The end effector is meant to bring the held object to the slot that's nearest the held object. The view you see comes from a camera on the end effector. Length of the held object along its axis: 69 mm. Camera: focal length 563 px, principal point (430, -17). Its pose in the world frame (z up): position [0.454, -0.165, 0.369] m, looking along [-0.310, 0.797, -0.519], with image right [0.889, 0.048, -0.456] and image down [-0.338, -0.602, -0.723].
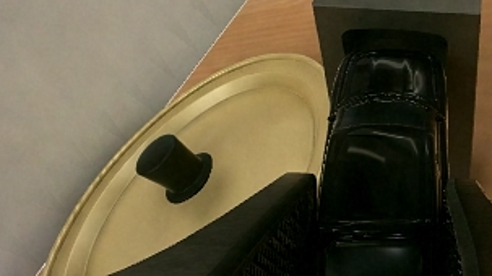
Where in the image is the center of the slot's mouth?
(394, 47)
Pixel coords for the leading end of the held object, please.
(392, 54)
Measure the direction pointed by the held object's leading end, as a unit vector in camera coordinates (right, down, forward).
[0.00, -0.70, 0.71]
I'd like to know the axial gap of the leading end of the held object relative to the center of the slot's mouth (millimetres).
2.8 mm
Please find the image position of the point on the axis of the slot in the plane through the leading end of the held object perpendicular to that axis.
(393, 55)
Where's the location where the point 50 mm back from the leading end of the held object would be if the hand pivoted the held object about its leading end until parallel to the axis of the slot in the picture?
(357, 237)
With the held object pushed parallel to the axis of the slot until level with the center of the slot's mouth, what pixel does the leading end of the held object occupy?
(394, 46)
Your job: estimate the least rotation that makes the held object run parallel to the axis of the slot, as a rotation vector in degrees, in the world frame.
[-8, 0, -1]
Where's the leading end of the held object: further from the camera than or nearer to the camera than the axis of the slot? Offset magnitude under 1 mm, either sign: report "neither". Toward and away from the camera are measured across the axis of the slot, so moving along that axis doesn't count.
neither
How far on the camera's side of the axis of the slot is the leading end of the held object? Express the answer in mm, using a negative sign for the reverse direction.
0.4
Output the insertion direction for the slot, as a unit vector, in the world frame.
[0.04, 1.00, 0.00]
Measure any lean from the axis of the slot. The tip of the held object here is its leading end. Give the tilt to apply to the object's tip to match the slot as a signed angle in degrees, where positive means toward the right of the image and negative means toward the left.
+6°
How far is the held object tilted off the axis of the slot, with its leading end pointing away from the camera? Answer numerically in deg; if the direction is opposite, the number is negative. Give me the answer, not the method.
-5
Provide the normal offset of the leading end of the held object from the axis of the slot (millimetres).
0.4 mm
